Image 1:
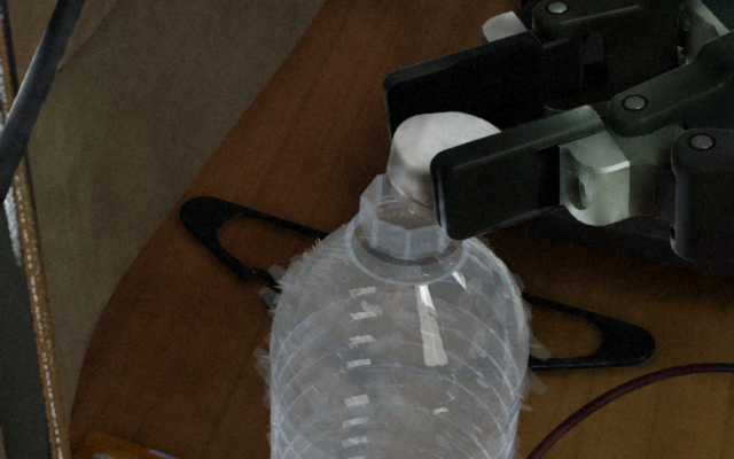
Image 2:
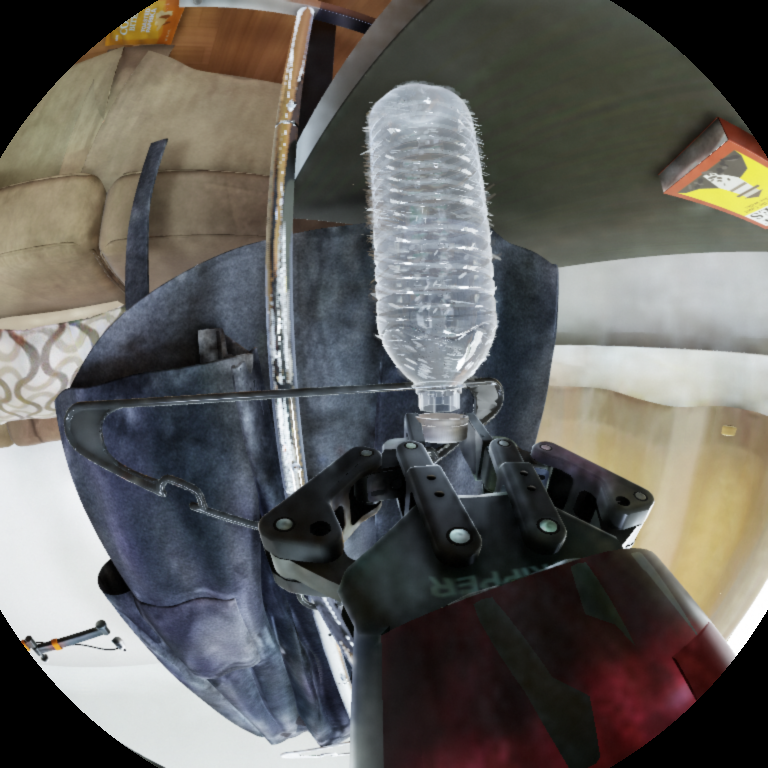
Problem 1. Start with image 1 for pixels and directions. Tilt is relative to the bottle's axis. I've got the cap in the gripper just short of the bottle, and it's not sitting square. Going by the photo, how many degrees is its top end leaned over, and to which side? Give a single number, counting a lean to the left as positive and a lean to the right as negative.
-4.3°
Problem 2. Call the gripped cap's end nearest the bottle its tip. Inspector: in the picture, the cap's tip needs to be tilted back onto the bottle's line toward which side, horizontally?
Right
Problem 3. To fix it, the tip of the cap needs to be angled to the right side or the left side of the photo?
It needs to be angled to the right side.
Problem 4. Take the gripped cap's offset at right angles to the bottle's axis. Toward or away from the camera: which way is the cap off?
Away from the camera
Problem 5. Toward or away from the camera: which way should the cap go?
Toward the camera
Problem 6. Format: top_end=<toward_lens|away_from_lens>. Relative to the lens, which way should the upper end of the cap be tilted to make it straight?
top_end=toward_lens
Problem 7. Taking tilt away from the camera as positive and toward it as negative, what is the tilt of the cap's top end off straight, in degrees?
+4.5°
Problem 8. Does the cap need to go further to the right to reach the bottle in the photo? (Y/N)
N
